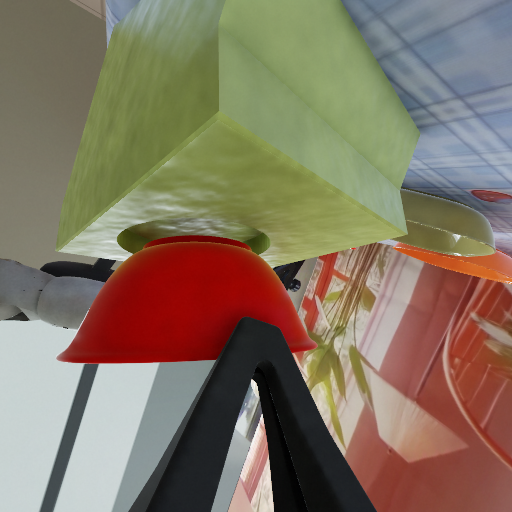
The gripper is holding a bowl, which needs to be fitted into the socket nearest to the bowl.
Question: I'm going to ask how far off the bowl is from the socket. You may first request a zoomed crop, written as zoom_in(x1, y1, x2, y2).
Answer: zoom_in(60, 130, 350, 420)
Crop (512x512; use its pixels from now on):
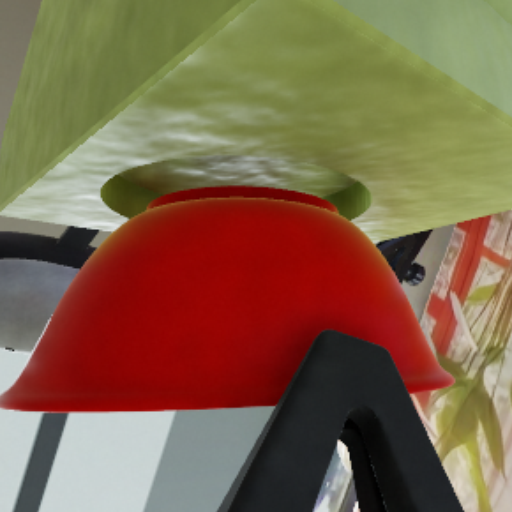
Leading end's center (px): (245, 215)
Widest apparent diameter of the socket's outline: 270 px
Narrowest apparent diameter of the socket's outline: 80 px
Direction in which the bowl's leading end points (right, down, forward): [-0.03, -0.97, 0.25]
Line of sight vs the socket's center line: 73 degrees
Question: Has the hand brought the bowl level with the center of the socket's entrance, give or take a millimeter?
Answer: No
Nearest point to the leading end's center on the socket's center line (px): (242, 221)
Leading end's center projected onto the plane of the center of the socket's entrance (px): (245, 199)
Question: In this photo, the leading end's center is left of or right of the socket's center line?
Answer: Right
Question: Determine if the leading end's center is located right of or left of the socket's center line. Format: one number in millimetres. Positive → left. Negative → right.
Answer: -0.8
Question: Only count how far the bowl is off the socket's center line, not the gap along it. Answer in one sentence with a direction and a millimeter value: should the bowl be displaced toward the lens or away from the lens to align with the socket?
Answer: It should be displaced 6.7 mm away from the lens.
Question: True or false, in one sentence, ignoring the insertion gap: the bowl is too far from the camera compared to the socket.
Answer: False, it is not too far from the camera.
